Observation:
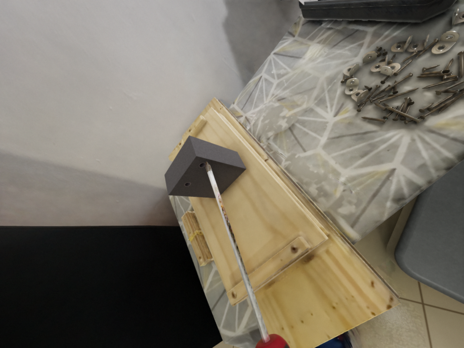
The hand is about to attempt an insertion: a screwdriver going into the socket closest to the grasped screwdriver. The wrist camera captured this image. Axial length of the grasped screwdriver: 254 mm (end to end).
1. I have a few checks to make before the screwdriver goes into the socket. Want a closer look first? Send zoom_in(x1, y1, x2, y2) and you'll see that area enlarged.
zoom_in(150, 130, 250, 230)
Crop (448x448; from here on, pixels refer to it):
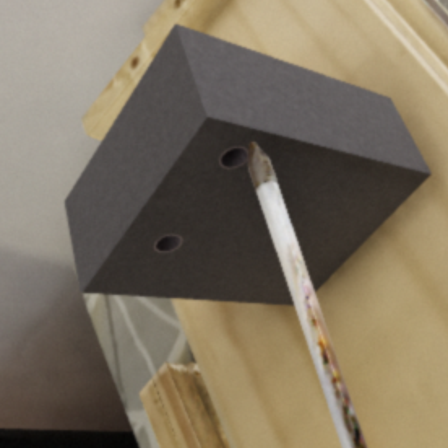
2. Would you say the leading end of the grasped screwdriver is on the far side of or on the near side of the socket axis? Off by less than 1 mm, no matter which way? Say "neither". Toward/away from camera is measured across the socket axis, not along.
near side
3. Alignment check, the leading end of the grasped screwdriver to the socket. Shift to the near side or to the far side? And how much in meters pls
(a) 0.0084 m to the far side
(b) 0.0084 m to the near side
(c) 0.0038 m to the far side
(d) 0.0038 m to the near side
a
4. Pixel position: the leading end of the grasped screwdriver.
(251, 143)
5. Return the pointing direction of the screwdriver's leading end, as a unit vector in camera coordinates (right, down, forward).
[-0.36, -0.80, 0.47]
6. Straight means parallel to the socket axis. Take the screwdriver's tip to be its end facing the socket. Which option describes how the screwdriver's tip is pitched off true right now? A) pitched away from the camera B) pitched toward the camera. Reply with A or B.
B
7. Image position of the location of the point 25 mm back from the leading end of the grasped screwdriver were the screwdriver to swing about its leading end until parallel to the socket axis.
(283, 227)
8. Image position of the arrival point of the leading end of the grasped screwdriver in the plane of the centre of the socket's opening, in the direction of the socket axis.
(246, 129)
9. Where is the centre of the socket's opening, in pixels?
(234, 157)
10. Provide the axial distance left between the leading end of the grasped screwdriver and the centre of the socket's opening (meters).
0.0047
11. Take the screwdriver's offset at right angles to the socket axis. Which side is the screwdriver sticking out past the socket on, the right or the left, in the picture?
right
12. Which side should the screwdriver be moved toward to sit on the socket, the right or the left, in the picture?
left
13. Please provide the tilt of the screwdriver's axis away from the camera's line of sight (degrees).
55
